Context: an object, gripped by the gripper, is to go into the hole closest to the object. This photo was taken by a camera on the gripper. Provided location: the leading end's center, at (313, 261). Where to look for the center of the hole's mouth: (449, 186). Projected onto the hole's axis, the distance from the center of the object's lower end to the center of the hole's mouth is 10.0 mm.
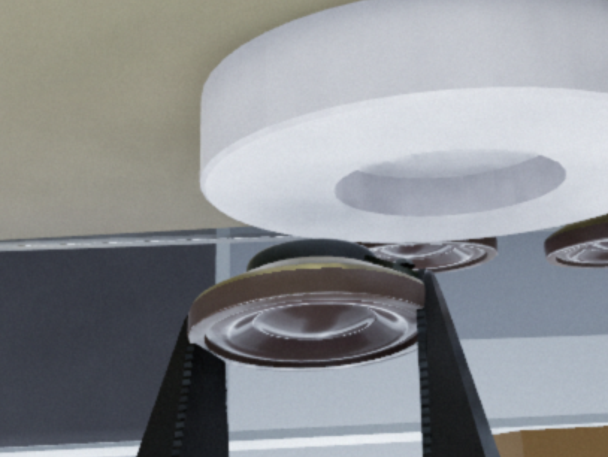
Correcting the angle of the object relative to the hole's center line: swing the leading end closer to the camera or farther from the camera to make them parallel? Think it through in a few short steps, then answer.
Leading end at (313, 261)
10 mm back along its center line: (315, 333)
If it were straight, that would be at (315, 336)
The difference has a component of 2.0 px closer to the camera
At about 1.19 px/mm, that's 2.0 / 1.19 = 1.7 mm
Its tail end leans asin(1.7 / 10) = 10° that way, so its leading end points farther from the camera
Answer: closer
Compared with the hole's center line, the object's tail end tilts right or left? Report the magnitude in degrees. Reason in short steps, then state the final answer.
Leading end at (313, 261)
10 mm back along its center line: (315, 333)
If it were straight, that would be at (315, 336)
The difference has a component of 1.2 px right
At about 7.58 px/mm, that's 1.2 / 7.58 = 0.2 mm
Its tail end leans asin(0.2 / 10) = 1° that way, so its leading end points left
Answer: right, 1°
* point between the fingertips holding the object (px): (314, 290)
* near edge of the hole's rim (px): (456, 149)
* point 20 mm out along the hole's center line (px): (462, 329)
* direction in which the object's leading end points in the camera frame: [-0.06, -0.85, 0.52]
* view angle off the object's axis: 68°
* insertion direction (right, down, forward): [-0.05, -0.93, 0.37]
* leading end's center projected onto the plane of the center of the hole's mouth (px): (311, 191)
